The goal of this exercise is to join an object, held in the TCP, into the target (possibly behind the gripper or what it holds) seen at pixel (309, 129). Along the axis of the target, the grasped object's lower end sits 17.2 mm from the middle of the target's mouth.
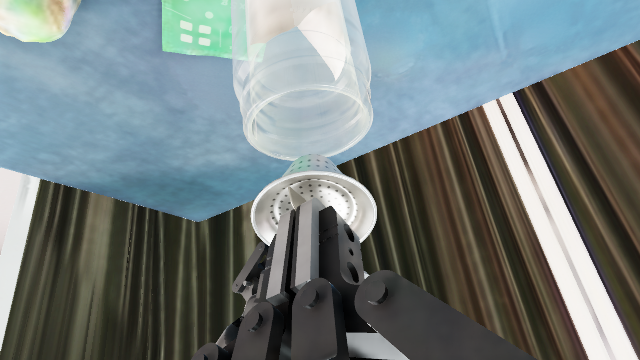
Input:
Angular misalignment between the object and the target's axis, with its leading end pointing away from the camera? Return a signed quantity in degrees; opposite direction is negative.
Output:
22
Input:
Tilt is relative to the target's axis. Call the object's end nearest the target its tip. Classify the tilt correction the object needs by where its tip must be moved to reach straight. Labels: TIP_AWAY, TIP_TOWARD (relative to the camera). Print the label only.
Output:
TIP_TOWARD
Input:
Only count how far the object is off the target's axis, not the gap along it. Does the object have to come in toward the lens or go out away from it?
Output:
in
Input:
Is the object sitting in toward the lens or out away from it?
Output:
out
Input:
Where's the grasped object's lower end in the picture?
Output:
(312, 172)
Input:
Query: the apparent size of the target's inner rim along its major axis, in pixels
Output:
115 px
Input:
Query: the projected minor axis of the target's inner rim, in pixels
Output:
67 px
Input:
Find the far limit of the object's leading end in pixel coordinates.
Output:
(314, 190)
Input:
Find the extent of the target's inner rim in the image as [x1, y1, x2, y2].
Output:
[251, 90, 366, 158]
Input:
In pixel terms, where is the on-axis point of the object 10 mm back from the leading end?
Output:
(313, 188)
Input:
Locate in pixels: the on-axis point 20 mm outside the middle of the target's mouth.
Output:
(314, 170)
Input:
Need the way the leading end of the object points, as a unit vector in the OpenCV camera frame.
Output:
[-0.04, -0.66, 0.75]
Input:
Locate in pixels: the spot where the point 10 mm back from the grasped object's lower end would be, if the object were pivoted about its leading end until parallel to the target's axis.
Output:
(315, 194)
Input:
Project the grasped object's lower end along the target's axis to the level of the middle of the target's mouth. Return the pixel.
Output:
(308, 139)
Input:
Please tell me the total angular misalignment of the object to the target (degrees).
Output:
23°
